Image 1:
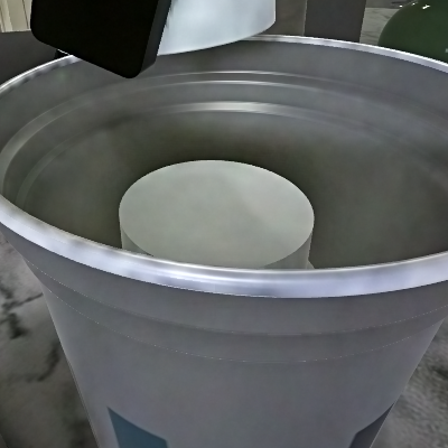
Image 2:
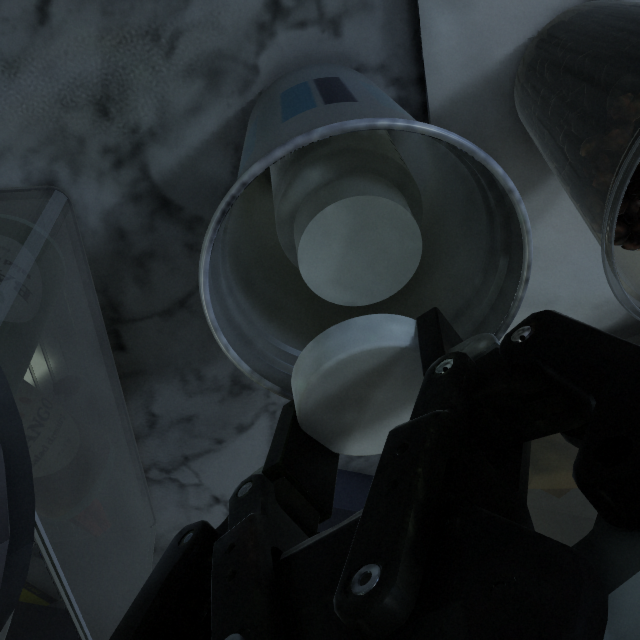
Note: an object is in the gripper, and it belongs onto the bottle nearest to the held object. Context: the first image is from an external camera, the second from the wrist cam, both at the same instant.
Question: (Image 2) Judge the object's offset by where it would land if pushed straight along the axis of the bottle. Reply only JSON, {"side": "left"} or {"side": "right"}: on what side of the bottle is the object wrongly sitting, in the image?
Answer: {"side": "left"}

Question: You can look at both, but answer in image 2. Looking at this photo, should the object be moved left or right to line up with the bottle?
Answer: It should be moved right.

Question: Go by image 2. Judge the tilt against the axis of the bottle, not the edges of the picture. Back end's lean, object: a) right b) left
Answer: a

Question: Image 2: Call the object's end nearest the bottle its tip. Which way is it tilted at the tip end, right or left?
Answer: left

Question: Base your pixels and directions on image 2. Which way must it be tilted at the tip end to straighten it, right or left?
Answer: right

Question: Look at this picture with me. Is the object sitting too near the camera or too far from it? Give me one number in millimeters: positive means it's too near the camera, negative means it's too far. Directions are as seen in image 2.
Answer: -21.4 mm

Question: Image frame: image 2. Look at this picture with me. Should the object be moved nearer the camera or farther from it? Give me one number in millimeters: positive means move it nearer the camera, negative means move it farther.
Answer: +21.4 mm

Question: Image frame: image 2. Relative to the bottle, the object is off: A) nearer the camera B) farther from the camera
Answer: B

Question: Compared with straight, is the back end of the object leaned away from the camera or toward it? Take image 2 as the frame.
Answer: Away from the camera

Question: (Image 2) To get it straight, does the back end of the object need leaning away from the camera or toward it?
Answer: Toward the camera

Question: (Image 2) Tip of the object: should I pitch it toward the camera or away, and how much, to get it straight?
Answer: Away, 4°
